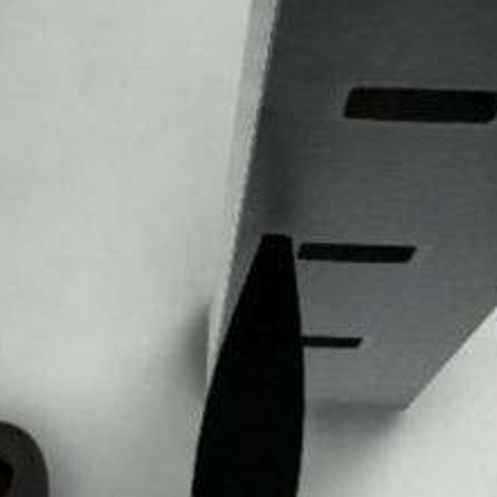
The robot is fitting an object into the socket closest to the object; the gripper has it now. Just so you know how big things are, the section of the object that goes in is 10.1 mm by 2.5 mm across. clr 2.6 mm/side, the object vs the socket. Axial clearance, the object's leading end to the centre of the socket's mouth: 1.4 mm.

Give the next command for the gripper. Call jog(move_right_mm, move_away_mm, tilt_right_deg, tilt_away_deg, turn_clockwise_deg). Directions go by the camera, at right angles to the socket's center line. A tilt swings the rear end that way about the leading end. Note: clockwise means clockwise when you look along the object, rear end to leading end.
jog(10.2, 10.9, 4, 1, 0)
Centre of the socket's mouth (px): (355, 253)
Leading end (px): (276, 236)
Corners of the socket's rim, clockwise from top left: (301, 241), (419, 246), (407, 264), (294, 260)
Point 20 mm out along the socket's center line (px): (350, 402)
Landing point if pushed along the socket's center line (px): (277, 225)
